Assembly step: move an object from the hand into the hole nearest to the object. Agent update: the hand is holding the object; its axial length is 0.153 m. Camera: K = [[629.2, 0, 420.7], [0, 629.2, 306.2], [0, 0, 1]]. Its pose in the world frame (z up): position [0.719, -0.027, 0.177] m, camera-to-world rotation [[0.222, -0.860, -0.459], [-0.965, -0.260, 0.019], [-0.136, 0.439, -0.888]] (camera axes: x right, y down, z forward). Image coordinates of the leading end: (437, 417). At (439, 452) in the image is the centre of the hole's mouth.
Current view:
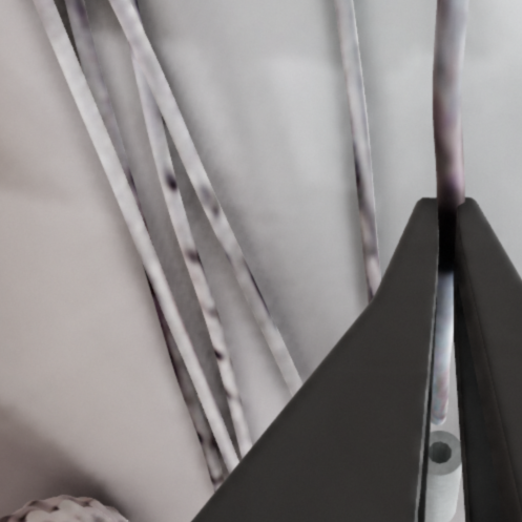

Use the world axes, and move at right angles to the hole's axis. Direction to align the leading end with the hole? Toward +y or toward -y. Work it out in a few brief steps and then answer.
Move to the right ≈ 1.2 mm, along [0.19, -0.98, -0.07]
Move away from the viewer ≈ -9.1 mm, along [0.45, 0.15, -0.88]
y: 1.2 × -0.98 + -9.1 × 0.15 = -2.5 mm
Answer: -y

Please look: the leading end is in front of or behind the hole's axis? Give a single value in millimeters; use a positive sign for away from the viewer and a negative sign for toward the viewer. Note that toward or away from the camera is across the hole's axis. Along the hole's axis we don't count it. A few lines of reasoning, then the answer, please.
Leading end at (437, 417), hole at (439, 452)
Gap along the axis ≈ 2.1 mm
Pushed straight in, it lands at (437, 421)
Its miss has a component of 31.1 px away from the viewer
Scale that way ≈ 3.41 px/mm
Offset = 31.1 / 3.41 = 9.1 mm
Answer: 9.1

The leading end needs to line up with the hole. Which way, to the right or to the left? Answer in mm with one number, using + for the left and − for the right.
-1.2

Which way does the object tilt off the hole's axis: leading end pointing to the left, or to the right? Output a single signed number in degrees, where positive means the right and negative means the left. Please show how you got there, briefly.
Leading end at (437, 417)
50 mm back along its center line: (440, 311)
If it were straight, that would be at (443, 313)
The difference has a component of 3.2 px to the left
At about 4.75 px/mm, that's 3.2 / 4.75 = 0.7 mm
Its back end leans asin(0.7 / 50) = 1° that way, so its leading end points to the right
Answer: 1

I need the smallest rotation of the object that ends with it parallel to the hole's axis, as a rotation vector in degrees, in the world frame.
[0, 0, -1]

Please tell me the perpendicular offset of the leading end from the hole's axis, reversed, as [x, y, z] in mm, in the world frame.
[-3.9, -2.5, 7.9]

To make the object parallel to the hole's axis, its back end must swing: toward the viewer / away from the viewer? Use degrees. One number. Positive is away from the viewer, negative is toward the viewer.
0

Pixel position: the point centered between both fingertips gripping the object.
(445, 221)

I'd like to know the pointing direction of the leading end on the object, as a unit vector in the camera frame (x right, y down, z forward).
[0.01, 0.59, 0.81]

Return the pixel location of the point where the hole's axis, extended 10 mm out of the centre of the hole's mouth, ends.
(440, 437)

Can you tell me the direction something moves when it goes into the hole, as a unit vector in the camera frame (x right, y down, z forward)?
[0.00, 0.58, 0.81]
